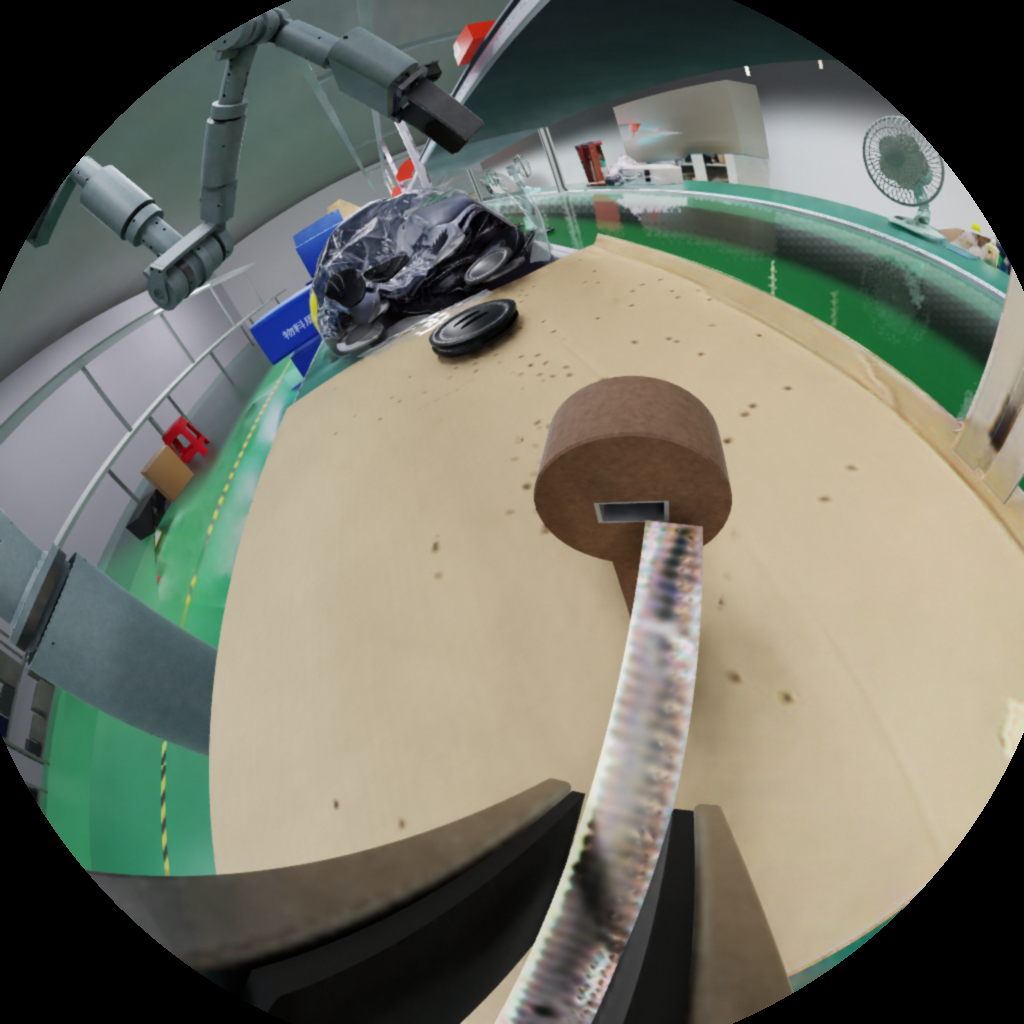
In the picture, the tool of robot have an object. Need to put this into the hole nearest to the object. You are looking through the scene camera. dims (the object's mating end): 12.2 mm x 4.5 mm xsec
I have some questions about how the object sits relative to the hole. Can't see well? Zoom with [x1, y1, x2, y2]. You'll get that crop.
[510, 420, 840, 750]
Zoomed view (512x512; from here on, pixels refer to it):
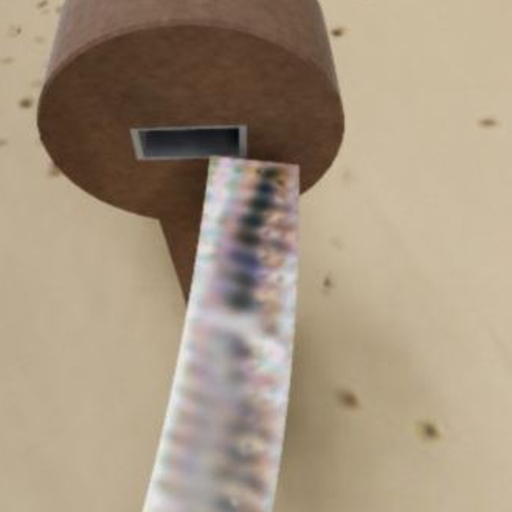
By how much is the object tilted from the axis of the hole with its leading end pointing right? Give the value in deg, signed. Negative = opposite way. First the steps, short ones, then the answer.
Leading end at (255, 166)
30 mm back along its center line: (229, 385)
If it were straight, that would be at (250, 388)
The difference has a component of 21.2 px left
At about 8.97 px/mm, that's 21.2 / 8.97 = 2.4 mm
Its rear end leans asin(2.4 / 30) = 5° that way, so its leading end points right
So: 5
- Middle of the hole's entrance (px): (189, 143)
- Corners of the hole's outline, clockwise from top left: (137, 130), (239, 127), (239, 155), (143, 157)
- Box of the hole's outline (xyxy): [137, 127, 239, 157]
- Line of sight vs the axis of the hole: 52°
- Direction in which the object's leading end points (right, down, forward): [0.30, -0.77, 0.56]
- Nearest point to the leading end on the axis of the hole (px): (189, 158)
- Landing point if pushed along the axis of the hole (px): (254, 151)
